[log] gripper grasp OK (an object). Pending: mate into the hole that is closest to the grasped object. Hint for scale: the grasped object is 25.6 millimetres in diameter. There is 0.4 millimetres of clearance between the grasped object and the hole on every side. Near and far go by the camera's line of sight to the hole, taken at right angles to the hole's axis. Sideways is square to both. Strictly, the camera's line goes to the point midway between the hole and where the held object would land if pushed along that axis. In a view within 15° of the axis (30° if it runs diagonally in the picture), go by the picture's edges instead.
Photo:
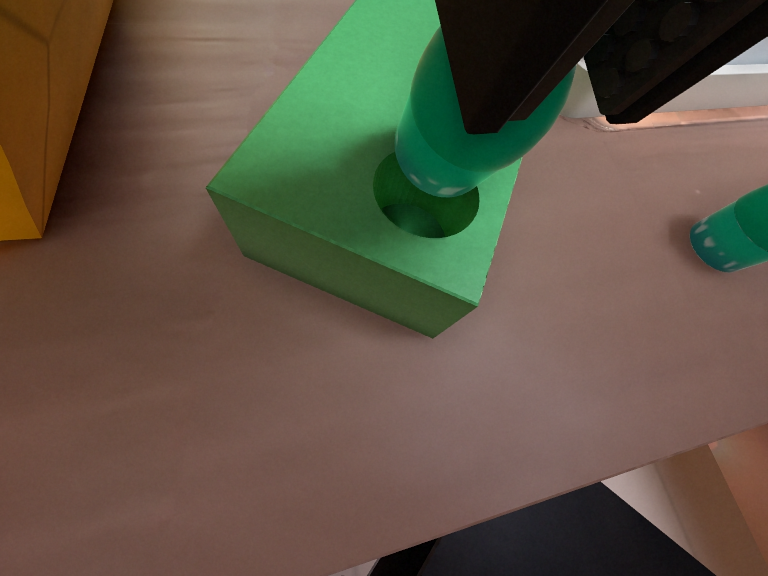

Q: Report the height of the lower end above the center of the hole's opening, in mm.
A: 4 mm
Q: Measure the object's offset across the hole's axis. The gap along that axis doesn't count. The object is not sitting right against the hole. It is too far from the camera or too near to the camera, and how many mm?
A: Too far from the camera, by 9 mm.
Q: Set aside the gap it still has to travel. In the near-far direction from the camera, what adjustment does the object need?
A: Move it nearer the camera.
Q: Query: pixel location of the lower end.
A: (441, 150)
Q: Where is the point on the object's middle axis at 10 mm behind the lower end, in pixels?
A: (459, 127)
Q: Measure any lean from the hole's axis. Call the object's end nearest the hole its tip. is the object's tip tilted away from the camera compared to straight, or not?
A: yes
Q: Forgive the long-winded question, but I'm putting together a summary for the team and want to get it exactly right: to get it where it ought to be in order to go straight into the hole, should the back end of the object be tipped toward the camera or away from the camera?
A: Away
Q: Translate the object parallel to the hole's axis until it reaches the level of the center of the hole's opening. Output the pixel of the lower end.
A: (436, 163)
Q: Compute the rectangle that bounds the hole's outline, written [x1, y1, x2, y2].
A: [372, 146, 479, 238]
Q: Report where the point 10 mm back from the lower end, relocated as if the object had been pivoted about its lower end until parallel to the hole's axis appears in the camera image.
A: (456, 115)
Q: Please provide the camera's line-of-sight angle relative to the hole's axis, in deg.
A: 40.9 degrees
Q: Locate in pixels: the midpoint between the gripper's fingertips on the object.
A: (553, 38)
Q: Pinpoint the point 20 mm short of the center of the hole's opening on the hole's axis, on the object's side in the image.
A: (457, 121)
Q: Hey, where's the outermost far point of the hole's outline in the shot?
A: (443, 152)
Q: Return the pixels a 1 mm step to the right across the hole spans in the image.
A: 4.1
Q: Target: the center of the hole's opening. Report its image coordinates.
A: (427, 189)
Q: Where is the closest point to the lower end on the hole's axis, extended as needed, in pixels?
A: (432, 178)
